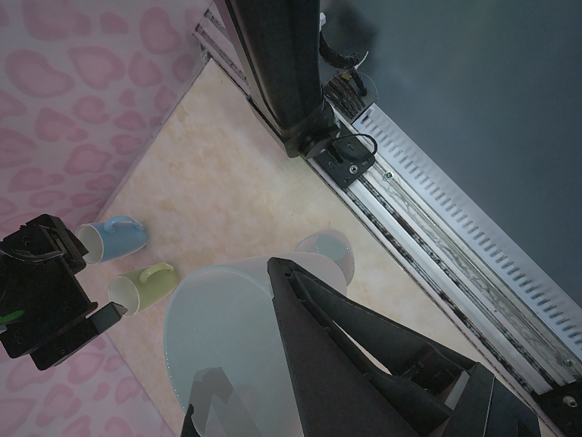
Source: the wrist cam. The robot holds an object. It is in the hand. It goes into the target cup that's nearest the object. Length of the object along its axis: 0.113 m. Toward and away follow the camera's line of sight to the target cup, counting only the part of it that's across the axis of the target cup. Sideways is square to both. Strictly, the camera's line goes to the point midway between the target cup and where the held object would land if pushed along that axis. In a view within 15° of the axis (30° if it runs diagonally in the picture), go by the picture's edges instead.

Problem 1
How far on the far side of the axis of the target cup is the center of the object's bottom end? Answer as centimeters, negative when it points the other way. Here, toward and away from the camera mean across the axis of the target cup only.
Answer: -1.08

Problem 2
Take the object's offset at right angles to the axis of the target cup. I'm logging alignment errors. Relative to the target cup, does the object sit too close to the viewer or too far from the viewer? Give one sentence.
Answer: It sits too close to the viewer.

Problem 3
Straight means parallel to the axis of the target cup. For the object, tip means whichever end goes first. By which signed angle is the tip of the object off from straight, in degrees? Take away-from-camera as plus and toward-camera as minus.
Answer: +2°

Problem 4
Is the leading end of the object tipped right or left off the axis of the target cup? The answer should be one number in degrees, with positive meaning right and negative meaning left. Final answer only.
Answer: 10

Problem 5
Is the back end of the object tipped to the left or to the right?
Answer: left

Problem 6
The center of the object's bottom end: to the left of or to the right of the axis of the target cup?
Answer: right

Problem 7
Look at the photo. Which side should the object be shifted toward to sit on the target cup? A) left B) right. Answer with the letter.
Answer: A

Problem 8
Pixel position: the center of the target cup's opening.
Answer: (321, 265)

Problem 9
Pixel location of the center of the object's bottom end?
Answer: (314, 285)

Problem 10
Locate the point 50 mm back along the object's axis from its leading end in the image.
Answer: (289, 305)

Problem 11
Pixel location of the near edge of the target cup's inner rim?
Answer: (334, 239)

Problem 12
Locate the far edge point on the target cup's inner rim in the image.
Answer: (309, 290)

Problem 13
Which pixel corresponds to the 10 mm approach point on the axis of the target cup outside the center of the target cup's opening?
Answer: (320, 268)

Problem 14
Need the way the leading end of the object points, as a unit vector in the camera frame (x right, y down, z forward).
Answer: [0.43, 0.00, 0.90]

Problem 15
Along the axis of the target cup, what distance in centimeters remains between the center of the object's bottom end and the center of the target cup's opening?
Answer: Can't tell exactly from this far: about 6.00 to 8.90 cm. A closer look would settle it.

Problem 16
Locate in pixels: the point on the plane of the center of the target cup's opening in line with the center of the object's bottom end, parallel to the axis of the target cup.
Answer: (326, 258)
